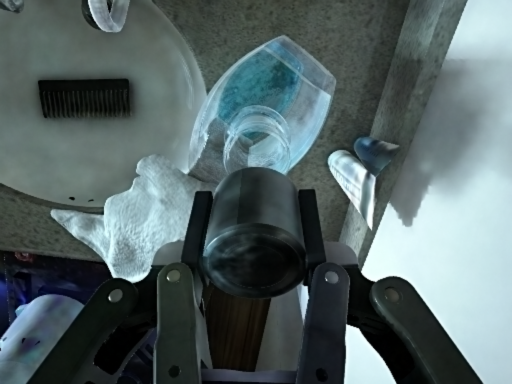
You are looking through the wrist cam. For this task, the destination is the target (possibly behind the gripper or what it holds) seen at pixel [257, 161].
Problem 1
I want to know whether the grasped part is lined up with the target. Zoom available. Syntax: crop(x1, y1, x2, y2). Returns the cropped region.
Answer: crop(190, 80, 430, 320)
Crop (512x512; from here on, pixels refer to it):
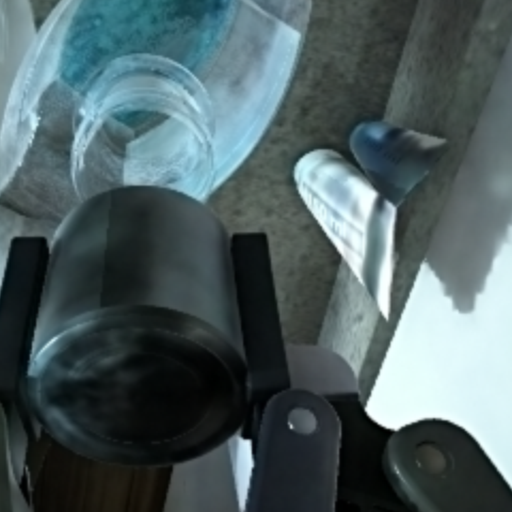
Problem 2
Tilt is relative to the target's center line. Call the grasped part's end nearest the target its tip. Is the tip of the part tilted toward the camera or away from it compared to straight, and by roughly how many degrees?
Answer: Toward the camera, 8°
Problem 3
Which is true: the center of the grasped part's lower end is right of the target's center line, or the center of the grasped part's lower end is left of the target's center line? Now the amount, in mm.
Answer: 0.1 mm left
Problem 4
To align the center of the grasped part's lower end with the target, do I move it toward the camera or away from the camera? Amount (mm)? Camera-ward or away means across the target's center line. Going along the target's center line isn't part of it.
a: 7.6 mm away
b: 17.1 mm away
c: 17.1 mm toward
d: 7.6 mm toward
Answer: c
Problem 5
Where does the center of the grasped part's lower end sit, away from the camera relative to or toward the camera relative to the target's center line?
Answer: away
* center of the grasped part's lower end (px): (142, 262)
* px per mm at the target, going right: 4.1
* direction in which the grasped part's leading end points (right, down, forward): [0.02, -0.56, 0.83]
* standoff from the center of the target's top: 14.0 mm
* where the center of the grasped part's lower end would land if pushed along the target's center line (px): (142, 237)
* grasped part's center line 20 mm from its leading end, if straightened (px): (142, 308)
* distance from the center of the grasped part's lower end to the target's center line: 17.1 mm
